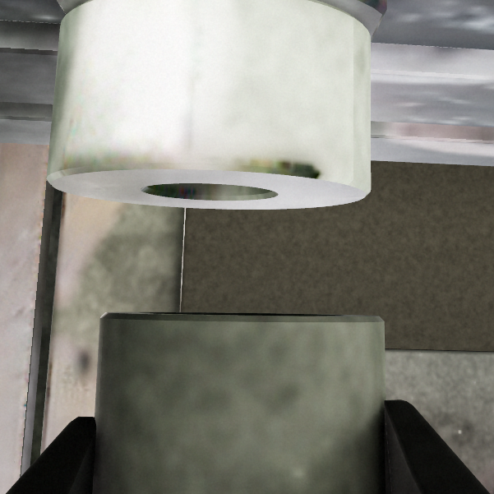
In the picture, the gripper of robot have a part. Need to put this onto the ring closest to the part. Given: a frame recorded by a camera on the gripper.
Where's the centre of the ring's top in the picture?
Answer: [209, 192]
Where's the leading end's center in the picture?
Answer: [242, 314]
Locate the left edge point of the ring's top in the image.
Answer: [47, 187]
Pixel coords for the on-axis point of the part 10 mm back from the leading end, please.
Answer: [241, 401]
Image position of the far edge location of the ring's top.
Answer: [211, 209]
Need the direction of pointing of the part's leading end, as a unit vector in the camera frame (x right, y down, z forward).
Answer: [0.01, -0.97, 0.25]
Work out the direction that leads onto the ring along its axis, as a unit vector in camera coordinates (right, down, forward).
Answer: [0.03, -0.97, 0.25]
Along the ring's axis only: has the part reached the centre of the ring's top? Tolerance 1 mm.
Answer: no
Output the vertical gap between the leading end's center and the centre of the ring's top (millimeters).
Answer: 15 mm
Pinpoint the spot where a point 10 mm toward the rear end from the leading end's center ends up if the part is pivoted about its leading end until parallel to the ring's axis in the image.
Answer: [239, 401]
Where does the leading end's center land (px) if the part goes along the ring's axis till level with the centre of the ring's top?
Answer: [246, 193]
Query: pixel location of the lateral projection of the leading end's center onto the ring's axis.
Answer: [204, 312]
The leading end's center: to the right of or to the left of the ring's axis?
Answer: right
